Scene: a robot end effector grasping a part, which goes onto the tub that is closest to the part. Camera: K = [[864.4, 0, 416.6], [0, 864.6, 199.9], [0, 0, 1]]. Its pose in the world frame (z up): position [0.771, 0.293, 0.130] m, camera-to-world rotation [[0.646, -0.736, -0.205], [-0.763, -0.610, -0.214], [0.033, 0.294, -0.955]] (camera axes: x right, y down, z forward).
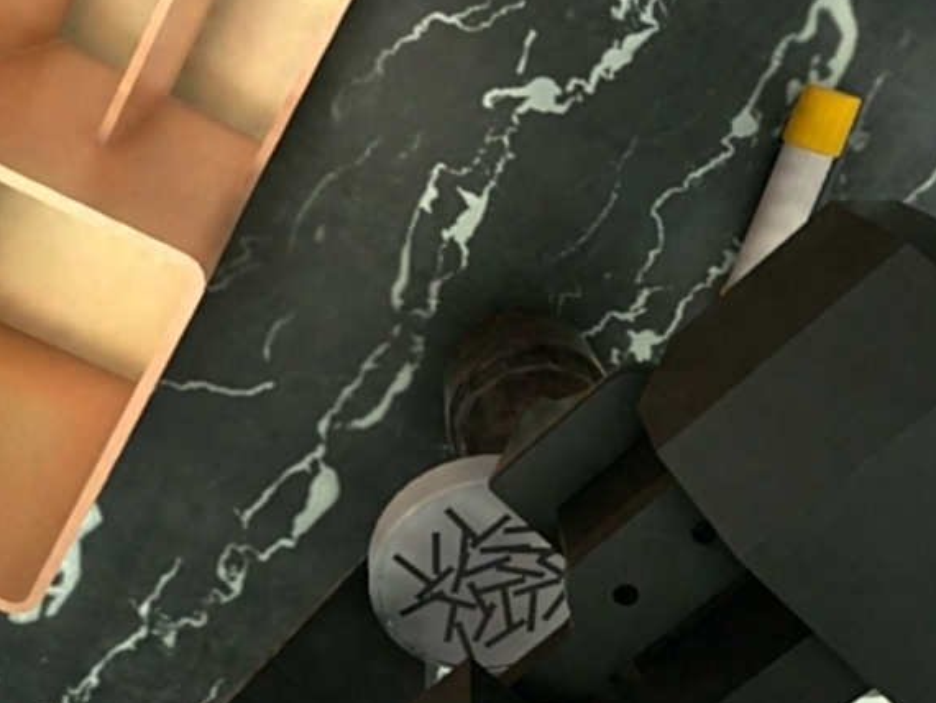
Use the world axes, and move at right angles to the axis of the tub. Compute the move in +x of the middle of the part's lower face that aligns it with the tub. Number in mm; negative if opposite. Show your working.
Move right ≈ 17.2 mm, along [0.80, -0.60, 0.00]
Move away from the camera ≈ 7.8 mm, along [-0.60, -0.80, 0.00]
x: 17.2 × 0.8 + 7.8 × -0.6 = 9.1 mm
Answer: 9.1
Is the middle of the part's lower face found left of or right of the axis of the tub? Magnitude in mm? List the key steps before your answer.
Leading end at (486, 552), tub at (537, 436)
Gap along the axis ≈ 47.7 mm
Pushed straight on, it lands at (466, 425)
Its miss has a component of 66.7 px left
Scale that way ≈ 3.88 px/mm
Offset = 66.7 / 3.88 = 17.2 mm
Answer: 17.2 mm left
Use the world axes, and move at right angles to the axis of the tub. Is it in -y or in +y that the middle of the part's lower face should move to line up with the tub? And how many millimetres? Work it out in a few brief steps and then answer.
Move right ≈ 17.2 mm, along [0.80, -0.60, 0.00]
Move away from the camera ≈ 7.8 mm, along [-0.60, -0.80, 0.00]
y: 17.2 × -0.6 + 7.8 × -0.8 = -16.6 mm
Answer: 16.6 mm -y
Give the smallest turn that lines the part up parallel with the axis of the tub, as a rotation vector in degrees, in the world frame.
[-3, 1, 0]
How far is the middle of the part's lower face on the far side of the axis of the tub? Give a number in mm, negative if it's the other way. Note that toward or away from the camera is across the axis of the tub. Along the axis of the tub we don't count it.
-7.8
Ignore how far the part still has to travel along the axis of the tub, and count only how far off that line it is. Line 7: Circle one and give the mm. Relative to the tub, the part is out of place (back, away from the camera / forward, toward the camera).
Forward, toward the camera, 7.8 mm
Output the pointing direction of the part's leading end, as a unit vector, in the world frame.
[0.02, 0.05, -1.00]
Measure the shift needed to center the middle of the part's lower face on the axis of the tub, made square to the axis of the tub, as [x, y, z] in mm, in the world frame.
[9.1, -16.5, 0.0]
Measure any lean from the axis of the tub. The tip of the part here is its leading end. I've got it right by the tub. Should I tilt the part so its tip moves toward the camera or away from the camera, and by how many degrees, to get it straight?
Tip away from the camera, 3°
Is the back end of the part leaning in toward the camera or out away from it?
away
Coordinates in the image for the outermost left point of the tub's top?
(457, 454)
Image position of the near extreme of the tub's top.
(521, 365)
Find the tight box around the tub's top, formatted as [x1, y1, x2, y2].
[457, 364, 616, 505]
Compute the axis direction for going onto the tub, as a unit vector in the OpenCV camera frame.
[-0.03, -0.29, 0.96]
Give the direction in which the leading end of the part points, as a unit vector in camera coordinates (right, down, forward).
[-0.06, -0.34, 0.94]
